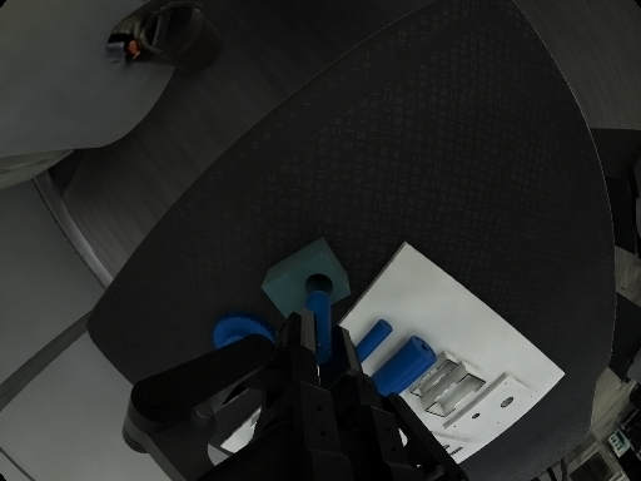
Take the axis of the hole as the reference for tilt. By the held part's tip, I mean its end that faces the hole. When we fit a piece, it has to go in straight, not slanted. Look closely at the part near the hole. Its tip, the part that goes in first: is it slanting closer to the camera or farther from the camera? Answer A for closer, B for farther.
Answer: A

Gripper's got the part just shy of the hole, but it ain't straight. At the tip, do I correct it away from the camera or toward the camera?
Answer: Away

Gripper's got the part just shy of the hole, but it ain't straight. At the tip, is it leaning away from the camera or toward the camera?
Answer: Toward

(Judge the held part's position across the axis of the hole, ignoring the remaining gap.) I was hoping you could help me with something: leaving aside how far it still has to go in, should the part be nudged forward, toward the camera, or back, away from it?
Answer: forward

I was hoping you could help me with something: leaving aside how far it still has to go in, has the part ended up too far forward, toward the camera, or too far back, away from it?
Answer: back

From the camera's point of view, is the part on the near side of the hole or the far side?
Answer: The far side.
